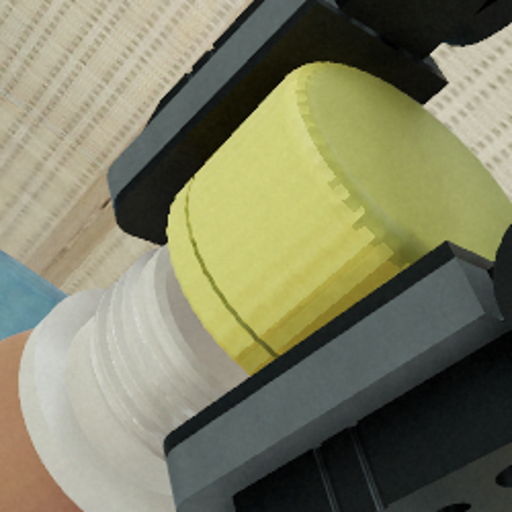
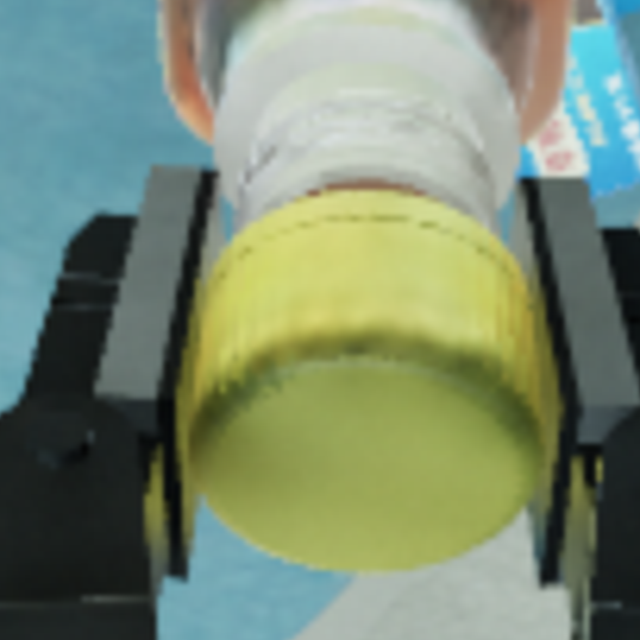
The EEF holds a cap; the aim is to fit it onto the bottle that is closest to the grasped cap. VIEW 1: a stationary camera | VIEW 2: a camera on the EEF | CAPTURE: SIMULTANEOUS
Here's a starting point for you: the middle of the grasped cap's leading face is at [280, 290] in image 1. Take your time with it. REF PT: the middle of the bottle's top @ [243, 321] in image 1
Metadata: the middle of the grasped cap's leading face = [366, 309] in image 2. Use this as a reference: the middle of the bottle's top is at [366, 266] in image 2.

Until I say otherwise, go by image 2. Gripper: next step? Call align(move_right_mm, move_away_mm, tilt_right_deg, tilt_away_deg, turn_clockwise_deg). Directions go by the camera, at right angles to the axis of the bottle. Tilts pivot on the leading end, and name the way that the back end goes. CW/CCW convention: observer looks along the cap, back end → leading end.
align(0.0, 0.0, 0, -2, 0)
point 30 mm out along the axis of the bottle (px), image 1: [443, 153]
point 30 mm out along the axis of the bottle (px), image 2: [366, 491]
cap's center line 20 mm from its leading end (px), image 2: [366, 467]
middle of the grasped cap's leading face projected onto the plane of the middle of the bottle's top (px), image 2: [366, 266]
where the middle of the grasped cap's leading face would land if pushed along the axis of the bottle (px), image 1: [242, 321]
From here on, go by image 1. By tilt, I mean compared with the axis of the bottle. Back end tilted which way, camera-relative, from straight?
Toward the camera.
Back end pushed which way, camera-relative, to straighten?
Away from the camera.
